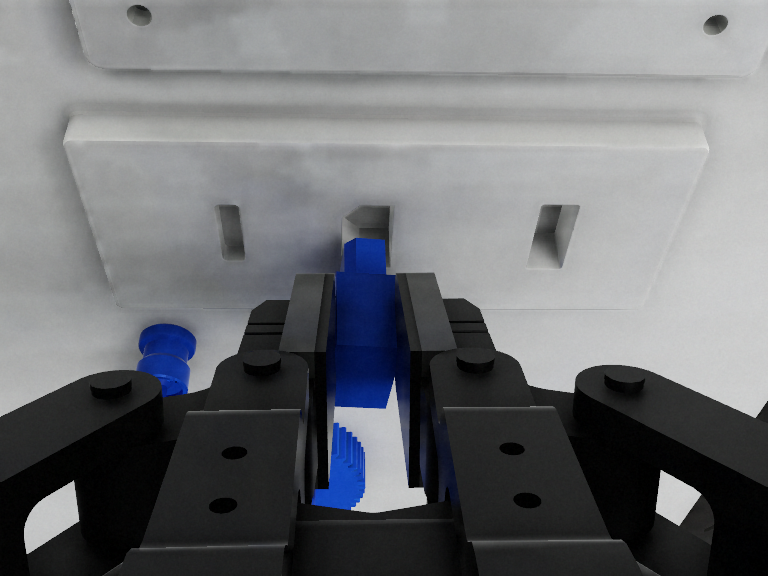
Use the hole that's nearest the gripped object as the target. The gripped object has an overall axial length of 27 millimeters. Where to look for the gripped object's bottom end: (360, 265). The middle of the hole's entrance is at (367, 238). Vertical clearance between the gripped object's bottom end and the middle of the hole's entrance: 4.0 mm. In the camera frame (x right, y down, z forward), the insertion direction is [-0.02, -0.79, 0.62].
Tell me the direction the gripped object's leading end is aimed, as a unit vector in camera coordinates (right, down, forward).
[-0.03, -0.79, 0.61]
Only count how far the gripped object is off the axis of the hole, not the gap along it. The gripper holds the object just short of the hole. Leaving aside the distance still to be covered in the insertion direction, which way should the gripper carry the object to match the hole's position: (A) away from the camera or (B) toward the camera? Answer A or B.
B
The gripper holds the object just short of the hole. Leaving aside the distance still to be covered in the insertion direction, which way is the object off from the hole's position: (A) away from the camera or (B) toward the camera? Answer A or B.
A
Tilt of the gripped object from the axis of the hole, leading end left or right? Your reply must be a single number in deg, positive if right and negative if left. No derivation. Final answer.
-1
